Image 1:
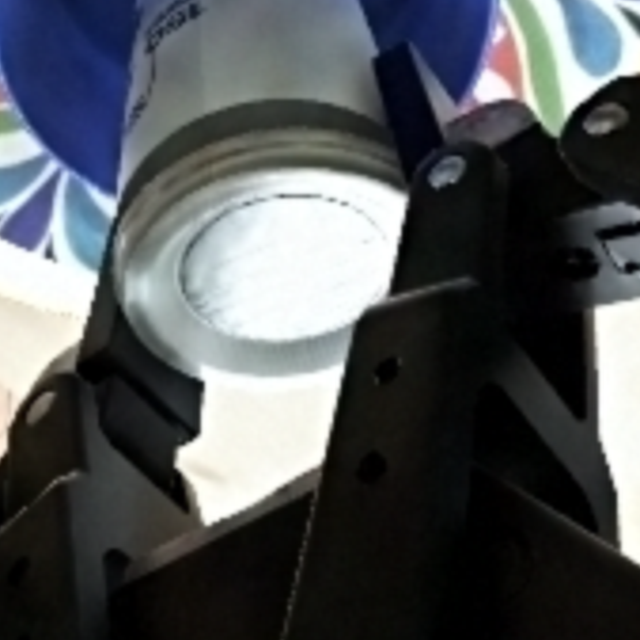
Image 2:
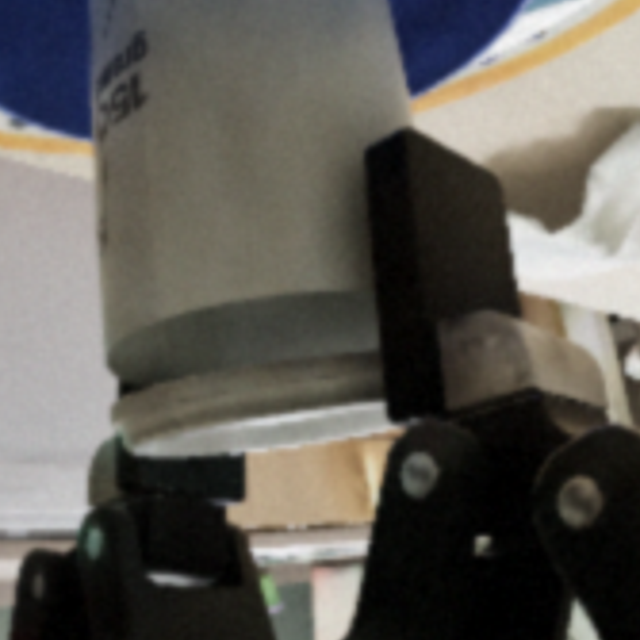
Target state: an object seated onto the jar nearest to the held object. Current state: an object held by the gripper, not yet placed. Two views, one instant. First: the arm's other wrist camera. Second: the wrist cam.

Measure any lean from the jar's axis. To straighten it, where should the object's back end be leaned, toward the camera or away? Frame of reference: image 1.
It should be leaned toward the camera.
